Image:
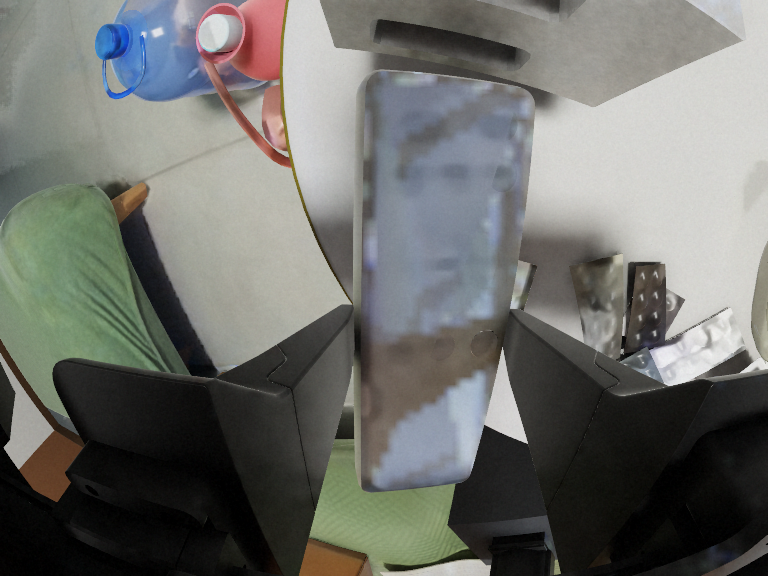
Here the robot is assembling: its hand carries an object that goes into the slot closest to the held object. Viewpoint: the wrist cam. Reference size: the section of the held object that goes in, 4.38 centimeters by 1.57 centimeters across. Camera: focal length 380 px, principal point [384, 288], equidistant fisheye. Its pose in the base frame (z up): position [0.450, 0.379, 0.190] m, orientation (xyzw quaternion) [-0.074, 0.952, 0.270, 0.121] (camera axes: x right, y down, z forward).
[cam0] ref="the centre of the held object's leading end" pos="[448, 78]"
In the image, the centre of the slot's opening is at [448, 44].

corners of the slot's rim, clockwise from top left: [367, 17], [535, 53], [516, 73], [370, 43]
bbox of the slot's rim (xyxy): [367, 17, 535, 73]
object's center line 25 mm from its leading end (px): [443, 176]
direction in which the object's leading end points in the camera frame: [0.04, -0.92, -0.39]
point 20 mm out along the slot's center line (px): [438, 107]
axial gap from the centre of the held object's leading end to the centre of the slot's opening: 14.9 mm
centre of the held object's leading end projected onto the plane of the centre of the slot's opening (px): [456, 28]
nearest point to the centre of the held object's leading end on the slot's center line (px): [441, 90]
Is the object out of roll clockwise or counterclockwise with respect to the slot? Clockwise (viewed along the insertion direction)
clockwise
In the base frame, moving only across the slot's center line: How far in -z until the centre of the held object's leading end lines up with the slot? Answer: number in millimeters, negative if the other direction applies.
9.3
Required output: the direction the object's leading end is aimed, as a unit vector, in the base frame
[0.08, -0.99, -0.15]
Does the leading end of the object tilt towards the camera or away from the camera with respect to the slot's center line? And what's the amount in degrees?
13° towards
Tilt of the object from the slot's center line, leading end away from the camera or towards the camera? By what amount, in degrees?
13° towards
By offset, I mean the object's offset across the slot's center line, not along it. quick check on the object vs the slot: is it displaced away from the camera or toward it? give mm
toward the camera, 10.3 mm
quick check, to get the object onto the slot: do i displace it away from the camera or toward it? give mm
away from the camera, 10.3 mm
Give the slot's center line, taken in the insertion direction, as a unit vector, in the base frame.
[0.00, -0.93, -0.37]
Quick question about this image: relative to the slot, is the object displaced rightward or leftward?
It's displaced rightward.
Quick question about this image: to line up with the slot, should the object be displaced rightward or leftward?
It should be displaced leftward.
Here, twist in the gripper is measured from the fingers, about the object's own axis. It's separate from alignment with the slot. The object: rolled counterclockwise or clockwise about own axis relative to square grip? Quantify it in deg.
11° clockwise
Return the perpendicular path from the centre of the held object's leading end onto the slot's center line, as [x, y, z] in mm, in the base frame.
[2.6, 3.8, -9.3]
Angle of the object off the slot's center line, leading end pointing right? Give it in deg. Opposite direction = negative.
-6
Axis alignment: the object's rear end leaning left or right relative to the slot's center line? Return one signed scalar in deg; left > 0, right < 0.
-6
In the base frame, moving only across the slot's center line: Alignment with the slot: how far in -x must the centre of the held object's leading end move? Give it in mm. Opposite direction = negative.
-2.6
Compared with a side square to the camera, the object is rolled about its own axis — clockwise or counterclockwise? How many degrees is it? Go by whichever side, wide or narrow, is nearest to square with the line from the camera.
18° clockwise
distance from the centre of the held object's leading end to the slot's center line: 10.4 mm
